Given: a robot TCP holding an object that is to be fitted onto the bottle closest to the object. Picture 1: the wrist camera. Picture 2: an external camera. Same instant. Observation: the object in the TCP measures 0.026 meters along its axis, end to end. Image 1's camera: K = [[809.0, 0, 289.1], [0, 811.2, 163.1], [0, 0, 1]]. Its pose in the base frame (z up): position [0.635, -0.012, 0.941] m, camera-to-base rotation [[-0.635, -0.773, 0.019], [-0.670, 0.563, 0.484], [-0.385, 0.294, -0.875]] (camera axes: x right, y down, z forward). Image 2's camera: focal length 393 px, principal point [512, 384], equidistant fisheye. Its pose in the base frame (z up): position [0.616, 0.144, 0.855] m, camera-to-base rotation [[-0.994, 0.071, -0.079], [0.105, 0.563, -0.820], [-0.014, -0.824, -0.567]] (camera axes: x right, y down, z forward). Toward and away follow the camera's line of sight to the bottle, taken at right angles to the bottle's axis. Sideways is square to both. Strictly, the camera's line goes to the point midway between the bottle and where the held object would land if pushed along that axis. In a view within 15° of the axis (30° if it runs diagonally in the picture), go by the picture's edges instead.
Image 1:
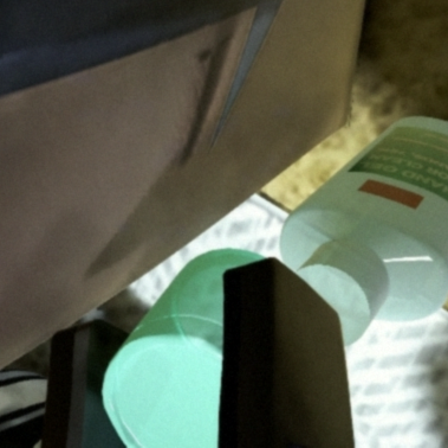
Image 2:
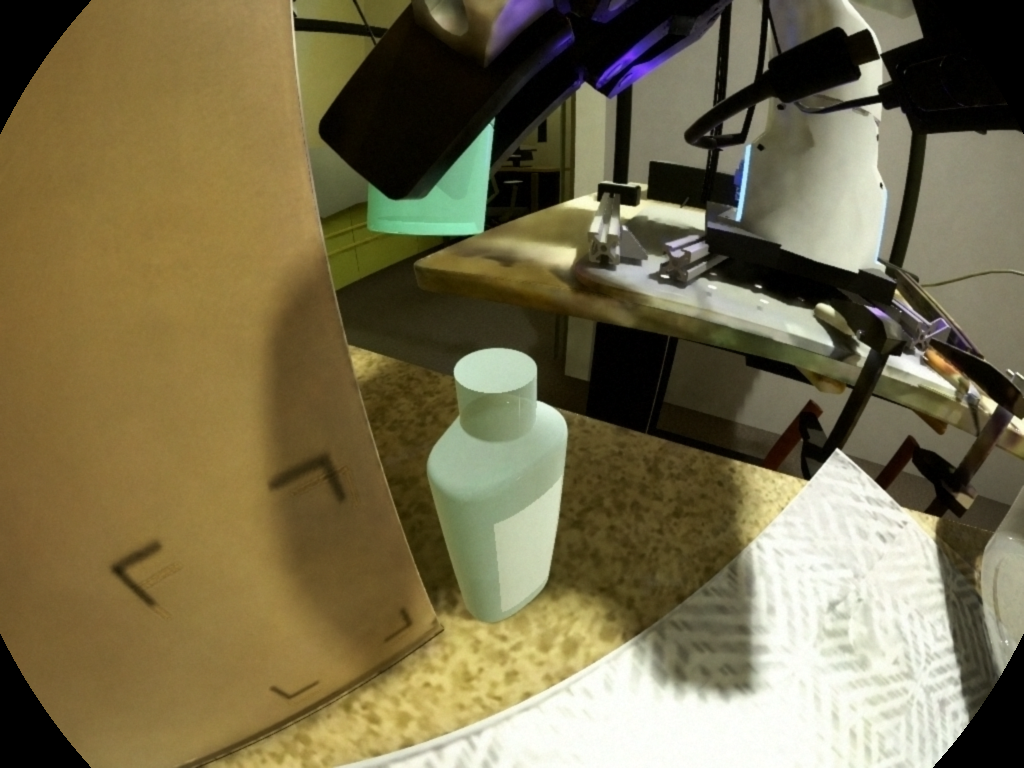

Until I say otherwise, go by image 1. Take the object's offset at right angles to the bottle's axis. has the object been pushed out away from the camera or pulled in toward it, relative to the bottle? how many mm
pulled in toward the camera, 8.1 mm
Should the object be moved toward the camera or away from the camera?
away from the camera
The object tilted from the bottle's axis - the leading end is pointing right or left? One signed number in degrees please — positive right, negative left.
-9
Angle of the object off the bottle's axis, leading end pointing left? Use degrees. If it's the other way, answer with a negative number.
+9
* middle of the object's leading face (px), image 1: [238, 312]
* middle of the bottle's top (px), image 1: [325, 307]
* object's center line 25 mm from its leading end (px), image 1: [184, 408]
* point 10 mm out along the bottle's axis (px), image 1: [306, 332]
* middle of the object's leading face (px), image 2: [425, 229]
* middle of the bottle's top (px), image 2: [495, 368]
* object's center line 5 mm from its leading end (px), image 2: [426, 203]
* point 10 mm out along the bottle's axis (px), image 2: [493, 325]
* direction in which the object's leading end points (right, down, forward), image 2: [-0.10, 0.88, 0.46]
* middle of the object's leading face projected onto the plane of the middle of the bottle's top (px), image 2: [439, 358]
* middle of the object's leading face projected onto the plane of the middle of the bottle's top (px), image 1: [306, 242]
